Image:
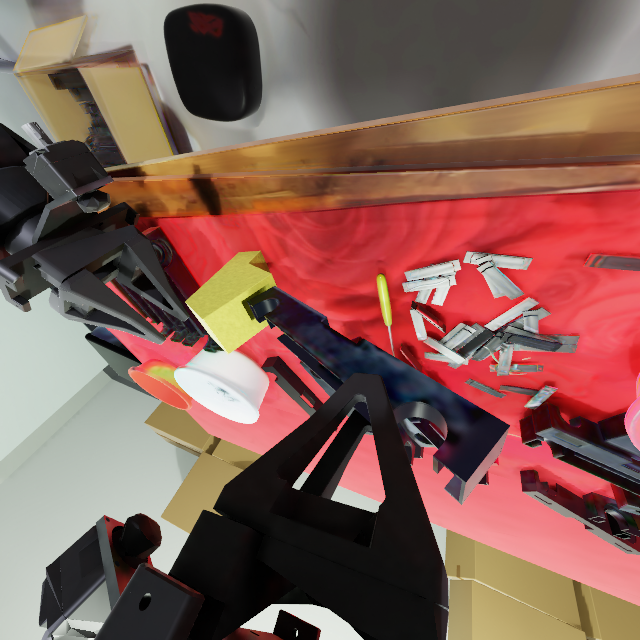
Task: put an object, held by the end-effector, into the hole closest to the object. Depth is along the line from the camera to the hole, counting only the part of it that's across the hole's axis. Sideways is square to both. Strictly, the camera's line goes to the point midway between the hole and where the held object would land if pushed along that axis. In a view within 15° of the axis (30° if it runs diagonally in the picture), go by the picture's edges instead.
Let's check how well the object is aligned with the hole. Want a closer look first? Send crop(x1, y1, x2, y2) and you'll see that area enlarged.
crop(220, 230, 360, 370)
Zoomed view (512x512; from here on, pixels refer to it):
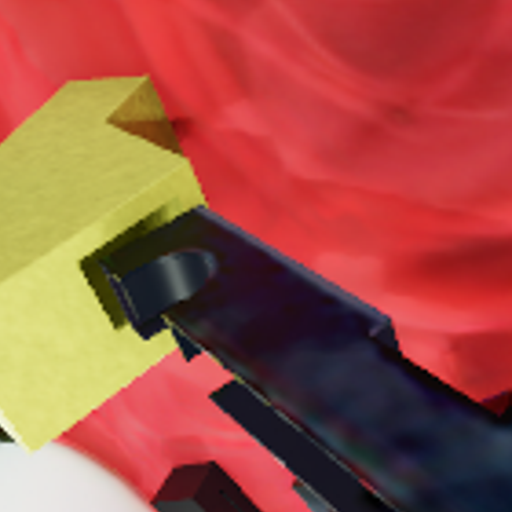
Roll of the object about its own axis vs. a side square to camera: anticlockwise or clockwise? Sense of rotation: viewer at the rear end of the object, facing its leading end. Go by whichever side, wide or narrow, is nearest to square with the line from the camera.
Clockwise
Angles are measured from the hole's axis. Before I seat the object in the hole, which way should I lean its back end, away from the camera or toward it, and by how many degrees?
Away from the camera, by 4 degrees.
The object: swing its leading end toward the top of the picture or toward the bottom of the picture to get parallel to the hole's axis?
Down
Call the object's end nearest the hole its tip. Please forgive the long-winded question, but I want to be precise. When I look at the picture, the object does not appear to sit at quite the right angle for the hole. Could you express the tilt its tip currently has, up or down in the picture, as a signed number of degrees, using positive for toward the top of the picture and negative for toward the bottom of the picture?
+3°
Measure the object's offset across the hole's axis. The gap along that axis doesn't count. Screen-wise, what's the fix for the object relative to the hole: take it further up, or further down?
Take it further down on the screen.
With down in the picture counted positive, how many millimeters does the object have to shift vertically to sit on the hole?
1.9 mm
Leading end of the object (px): (166, 267)
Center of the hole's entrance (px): (146, 264)
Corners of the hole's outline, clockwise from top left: (76, 262), (177, 195), (210, 265), (116, 332)
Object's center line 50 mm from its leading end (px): (269, 343)
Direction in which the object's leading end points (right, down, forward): [-0.58, -0.37, 0.72]
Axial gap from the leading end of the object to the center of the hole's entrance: 2.7 mm
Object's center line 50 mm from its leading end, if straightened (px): (285, 339)
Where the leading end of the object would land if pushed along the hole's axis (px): (160, 263)
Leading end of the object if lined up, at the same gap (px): (152, 267)
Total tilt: 5 degrees
